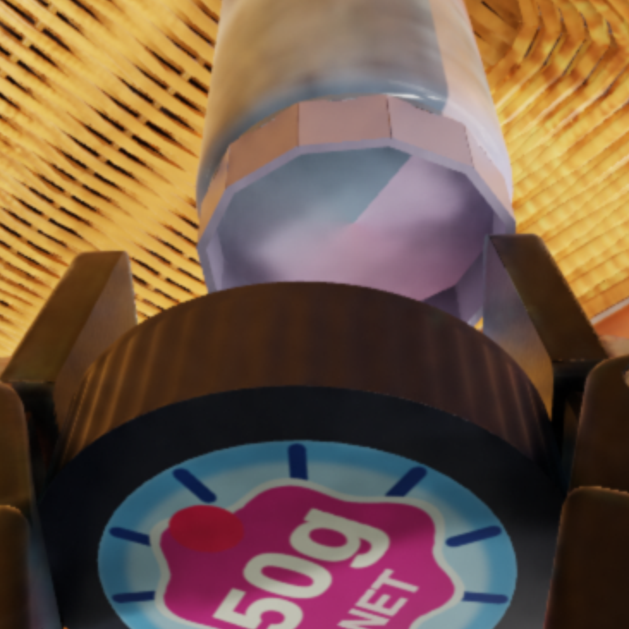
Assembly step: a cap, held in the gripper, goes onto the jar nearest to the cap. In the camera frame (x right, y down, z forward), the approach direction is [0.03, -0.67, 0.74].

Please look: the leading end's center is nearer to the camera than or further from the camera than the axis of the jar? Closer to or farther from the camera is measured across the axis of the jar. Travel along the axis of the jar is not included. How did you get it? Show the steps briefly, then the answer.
Leading end at (305, 468), jar at (356, 266)
Gap along the axis ≈ 36.8 mm
Pushed straight on, it lands at (306, 234)
Its miss has a component of 32.8 px nearer to the camera
Scale that way ≈ 5.11 px/mm
Offset = 32.8 / 5.11 = 6.4 mm
Final answer: Nearer
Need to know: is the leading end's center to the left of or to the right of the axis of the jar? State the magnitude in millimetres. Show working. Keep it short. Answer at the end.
Leading end at (305, 468), jar at (356, 266)
Gap along the axis ≈ 36.8 mm
Pushed straight on, it lands at (306, 234)
Its miss has a component of 48.7 px to the left
Scale that way ≈ 7.12 px/mm
Offset = 48.7 / 7.12 = 6.8 mm
Final answer: Left, 6.8 mm
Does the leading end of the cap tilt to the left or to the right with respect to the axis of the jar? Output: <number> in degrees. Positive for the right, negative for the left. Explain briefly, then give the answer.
Leading end at (305, 468)
10 mm back along its center line: (304, 550)
If it were straight, that would be at (305, 557)
The difference has a component of 0.5 px to the left
At about 10.17 px/mm, that's 0.5 / 10.17 = 0.0 mm
Its tail end leans asin(0.0 / 10) = 0° that way
Final answer: 0
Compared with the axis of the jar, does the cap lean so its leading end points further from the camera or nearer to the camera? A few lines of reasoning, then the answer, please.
If it were straight, the cap would be seen about 58° from end-on
It's seen about 50° from end-on
Its tail end leans 58 - 50 = 8° nearer to the camera, so its leading end points further from the camera
Final answer: Further
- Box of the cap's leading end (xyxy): [65, 278, 552, 607]
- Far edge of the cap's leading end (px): (313, 608)
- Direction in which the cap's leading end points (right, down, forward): [0.04, -0.56, 0.82]
